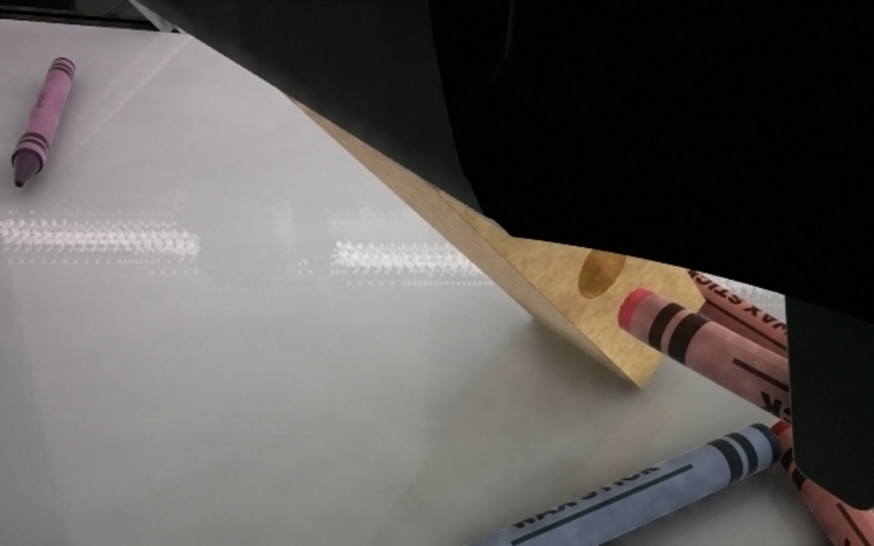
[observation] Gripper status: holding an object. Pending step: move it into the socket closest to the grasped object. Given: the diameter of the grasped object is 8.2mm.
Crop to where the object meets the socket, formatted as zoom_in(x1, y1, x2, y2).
zoom_in(500, 190, 770, 460)
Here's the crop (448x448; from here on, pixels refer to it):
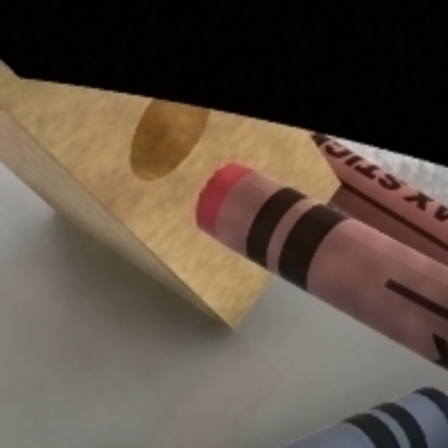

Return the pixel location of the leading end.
(217, 195)

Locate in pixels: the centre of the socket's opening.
(172, 127)

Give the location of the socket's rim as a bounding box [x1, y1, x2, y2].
[130, 72, 212, 181]

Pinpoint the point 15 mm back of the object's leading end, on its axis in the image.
(343, 262)

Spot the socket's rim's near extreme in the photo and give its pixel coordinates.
(144, 110)

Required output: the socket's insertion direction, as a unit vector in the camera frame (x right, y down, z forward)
[-0.64, -0.45, 0.63]

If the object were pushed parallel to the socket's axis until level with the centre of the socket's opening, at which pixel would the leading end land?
(165, 163)

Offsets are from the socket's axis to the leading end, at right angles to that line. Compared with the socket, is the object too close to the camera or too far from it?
Too far

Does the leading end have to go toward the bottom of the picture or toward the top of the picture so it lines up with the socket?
up

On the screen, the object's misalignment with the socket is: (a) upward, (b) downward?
(b) downward

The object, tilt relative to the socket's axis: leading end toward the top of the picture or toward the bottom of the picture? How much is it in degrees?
2.9 deg down

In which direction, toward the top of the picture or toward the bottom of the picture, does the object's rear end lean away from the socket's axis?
up
